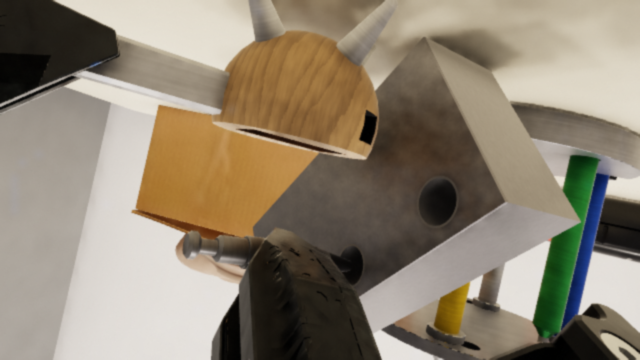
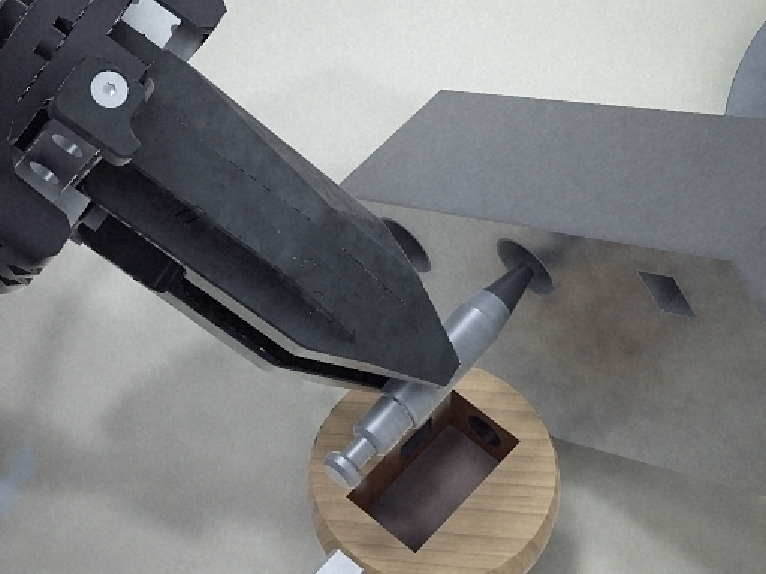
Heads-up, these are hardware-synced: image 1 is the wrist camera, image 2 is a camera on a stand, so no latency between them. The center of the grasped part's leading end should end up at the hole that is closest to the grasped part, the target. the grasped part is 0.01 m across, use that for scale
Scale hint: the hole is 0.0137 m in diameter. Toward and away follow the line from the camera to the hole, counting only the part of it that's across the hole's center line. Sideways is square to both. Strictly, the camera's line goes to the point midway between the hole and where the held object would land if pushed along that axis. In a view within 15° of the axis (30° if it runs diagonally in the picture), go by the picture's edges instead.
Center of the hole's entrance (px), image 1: (350, 265)
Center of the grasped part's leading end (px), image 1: (349, 265)
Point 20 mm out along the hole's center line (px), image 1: (301, 260)
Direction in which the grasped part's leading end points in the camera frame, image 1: [0.84, 0.21, 0.50]
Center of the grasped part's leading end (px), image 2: (527, 269)
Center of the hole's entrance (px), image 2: (525, 267)
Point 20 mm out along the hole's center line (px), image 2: (457, 335)
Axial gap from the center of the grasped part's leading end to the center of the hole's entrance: 0.2 mm
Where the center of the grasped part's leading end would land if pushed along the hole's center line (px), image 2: (527, 268)
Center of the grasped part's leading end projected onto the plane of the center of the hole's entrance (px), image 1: (349, 265)
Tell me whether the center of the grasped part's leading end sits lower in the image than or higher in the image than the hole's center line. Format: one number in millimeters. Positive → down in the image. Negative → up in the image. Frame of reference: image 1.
0.1
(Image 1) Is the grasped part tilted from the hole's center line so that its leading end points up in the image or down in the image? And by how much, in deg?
1 degree down
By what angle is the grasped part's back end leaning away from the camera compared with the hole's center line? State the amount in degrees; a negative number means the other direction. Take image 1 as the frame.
2
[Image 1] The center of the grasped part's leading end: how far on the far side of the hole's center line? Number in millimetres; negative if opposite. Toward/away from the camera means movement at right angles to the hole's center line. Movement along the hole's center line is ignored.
0.5
